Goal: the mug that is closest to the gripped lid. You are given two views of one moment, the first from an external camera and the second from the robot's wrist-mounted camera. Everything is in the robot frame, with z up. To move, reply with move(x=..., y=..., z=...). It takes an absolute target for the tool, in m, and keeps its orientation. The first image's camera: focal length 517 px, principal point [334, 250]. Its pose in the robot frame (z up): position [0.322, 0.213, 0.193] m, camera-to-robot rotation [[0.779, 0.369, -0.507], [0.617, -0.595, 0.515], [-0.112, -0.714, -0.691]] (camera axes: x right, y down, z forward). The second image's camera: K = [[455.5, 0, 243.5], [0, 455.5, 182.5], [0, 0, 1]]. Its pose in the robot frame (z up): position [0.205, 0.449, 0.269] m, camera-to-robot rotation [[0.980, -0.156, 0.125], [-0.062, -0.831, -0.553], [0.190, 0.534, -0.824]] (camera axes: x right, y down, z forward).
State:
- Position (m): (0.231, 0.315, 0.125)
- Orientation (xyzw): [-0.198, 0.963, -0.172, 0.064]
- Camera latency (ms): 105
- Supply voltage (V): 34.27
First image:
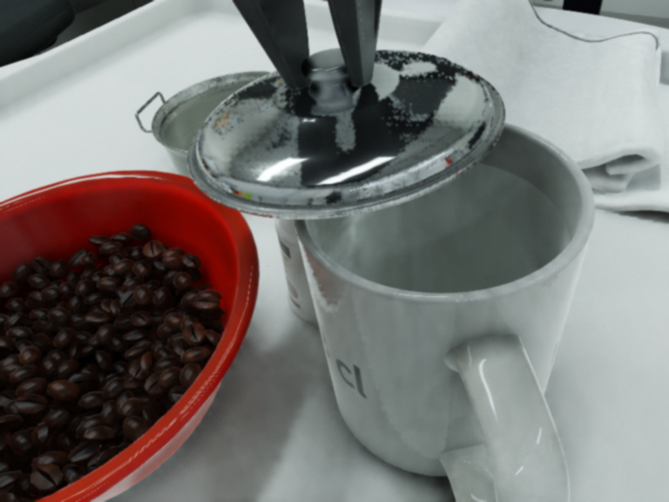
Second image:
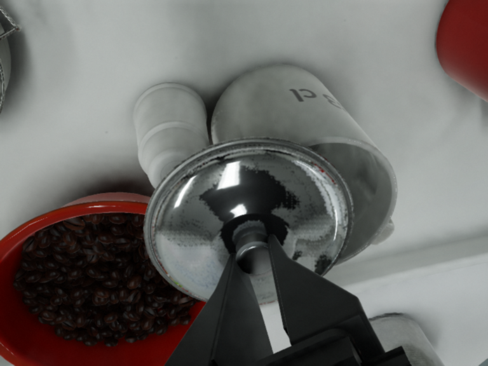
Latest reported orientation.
[-0.198, 0.963, -0.172, 0.064]
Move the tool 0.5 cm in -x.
move(x=0.226, y=0.315, z=0.125)
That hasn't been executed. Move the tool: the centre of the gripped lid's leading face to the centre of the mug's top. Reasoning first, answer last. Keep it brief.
Now at (0.231, 0.315, 0.125)
Move by (0.035, -0.003, -0.008)
x: 0.231 + 0.035 = 0.266
y: 0.315 - 0.003 = 0.312
z: 0.125 - 0.008 = 0.117
Answer: move(x=0.266, y=0.312, z=0.117)
